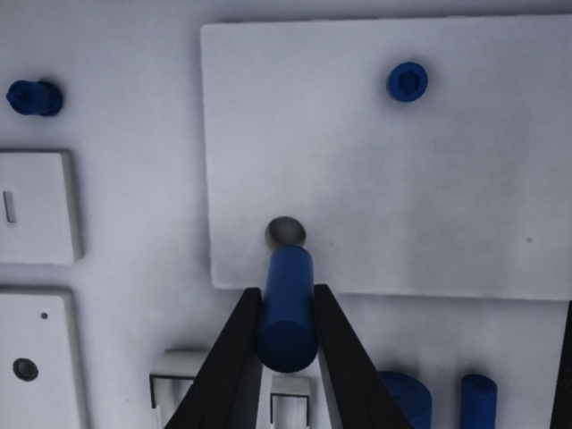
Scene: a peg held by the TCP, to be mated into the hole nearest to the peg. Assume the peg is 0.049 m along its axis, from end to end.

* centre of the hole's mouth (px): [285, 236]
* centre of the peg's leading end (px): [291, 264]
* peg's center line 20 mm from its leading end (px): [289, 292]
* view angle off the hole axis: 17°
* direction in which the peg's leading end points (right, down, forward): [0.04, -0.33, 0.94]
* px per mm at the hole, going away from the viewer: 2.3
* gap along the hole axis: 0.021 m
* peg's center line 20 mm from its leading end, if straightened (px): [285, 285]
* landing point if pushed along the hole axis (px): [295, 247]

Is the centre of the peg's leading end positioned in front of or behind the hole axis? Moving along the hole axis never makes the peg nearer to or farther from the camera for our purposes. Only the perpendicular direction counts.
behind

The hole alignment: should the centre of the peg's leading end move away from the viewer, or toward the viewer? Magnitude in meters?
toward, 0.003 m

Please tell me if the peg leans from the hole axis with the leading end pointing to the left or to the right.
left

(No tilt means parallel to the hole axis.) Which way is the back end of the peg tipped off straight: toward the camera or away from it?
The back end is tipped away from the camera.

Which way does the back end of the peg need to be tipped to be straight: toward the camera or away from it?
The back end needs to be tipped toward the camera.
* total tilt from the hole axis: 7°
